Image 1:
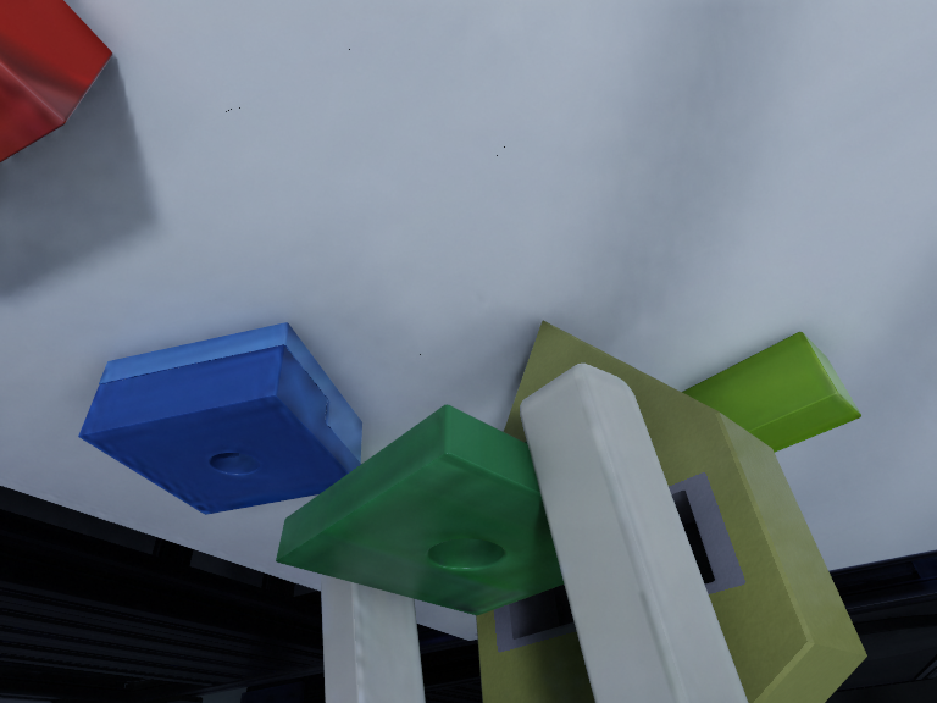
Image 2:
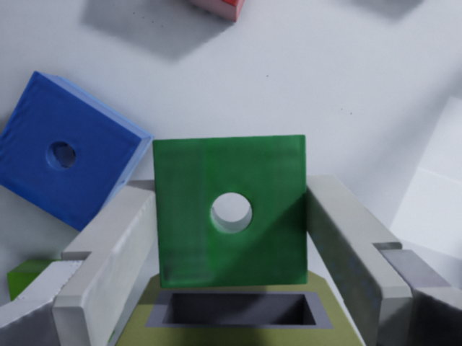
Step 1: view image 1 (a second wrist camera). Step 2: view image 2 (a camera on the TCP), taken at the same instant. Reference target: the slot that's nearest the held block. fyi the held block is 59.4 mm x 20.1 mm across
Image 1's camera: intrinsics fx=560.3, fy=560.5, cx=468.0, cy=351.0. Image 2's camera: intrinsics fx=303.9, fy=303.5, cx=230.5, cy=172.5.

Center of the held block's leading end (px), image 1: [554, 546]
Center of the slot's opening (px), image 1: [593, 569]
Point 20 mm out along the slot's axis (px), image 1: [543, 556]
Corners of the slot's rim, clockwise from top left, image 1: [504, 561], [685, 489], [715, 581], [513, 639]
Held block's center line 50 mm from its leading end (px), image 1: [393, 484]
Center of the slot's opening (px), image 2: [238, 307]
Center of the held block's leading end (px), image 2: [233, 276]
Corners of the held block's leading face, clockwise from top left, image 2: [170, 268], [297, 265], [307, 284], [160, 288]
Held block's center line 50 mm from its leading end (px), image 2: [229, 161]
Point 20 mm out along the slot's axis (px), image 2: [238, 264]
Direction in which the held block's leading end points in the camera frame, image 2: [0.03, 1.00, 0.08]
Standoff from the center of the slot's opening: 12.2 mm
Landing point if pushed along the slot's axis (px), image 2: [233, 301]
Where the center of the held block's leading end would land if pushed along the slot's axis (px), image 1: [583, 554]
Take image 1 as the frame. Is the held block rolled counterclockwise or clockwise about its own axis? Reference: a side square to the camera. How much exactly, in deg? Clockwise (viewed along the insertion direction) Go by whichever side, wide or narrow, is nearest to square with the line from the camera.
Counterclockwise, 33°
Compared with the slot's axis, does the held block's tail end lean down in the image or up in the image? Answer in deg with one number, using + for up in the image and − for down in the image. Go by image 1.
3
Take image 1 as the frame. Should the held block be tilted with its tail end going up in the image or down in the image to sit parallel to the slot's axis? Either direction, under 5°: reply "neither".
neither
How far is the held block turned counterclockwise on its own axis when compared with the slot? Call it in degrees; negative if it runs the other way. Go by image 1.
0
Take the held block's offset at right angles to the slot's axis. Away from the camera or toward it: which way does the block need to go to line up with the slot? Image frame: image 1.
toward
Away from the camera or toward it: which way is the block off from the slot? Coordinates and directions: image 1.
away
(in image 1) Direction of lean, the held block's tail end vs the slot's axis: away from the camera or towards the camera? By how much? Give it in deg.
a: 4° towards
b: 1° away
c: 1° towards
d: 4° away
d
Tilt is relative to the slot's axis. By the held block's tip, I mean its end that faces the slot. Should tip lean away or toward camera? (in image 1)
away
